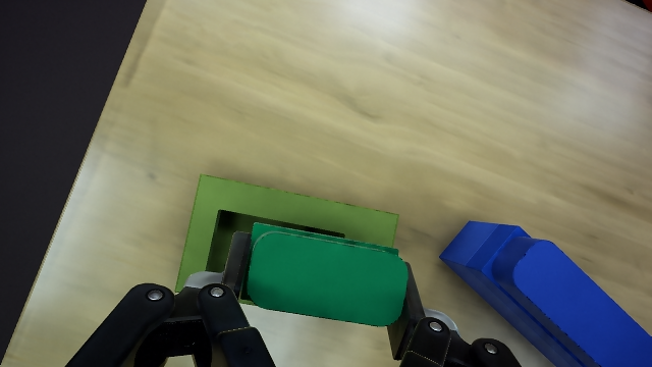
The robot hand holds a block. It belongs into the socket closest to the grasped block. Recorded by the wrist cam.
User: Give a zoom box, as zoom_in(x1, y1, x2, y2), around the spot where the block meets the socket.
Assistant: zoom_in(110, 27, 450, 367)
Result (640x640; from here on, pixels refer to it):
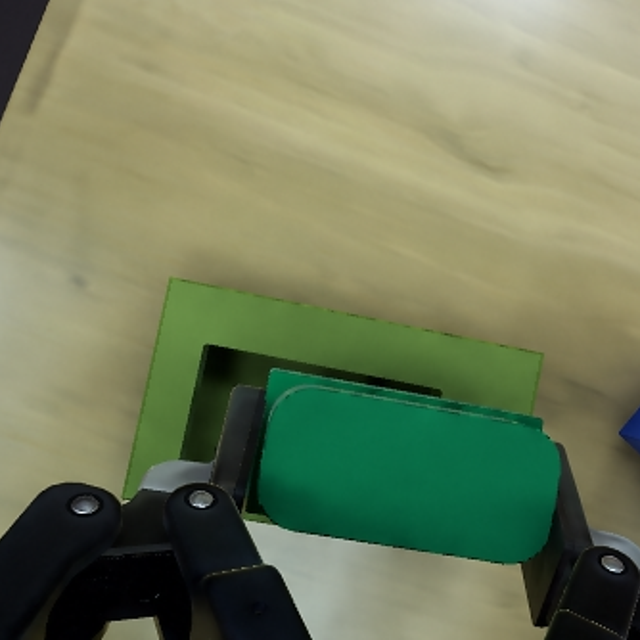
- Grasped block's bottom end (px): (377, 446)
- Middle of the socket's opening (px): (312, 428)
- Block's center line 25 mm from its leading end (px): (390, 457)
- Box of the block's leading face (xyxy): [247, 367, 501, 524]
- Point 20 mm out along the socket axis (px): (314, 438)
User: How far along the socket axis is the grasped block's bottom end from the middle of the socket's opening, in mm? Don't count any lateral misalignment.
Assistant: Unclear when looking along the axis: roughly 2 to 26 mm. A look from the side would help.
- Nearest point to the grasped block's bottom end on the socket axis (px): (313, 432)
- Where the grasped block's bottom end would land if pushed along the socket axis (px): (374, 442)
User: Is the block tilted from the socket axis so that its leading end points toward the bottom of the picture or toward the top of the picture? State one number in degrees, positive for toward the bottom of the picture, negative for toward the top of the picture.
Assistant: 2.1
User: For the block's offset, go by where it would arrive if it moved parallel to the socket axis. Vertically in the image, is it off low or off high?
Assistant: Low
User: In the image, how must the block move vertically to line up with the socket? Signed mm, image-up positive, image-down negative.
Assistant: +4.1 mm
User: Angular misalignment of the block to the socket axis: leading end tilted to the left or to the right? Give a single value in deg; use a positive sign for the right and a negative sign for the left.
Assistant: -1.1
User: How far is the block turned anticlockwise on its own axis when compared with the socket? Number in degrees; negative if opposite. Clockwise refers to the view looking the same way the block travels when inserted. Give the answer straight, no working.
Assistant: 0.8
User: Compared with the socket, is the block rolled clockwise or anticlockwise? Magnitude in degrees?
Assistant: Anticlockwise, 0.8°
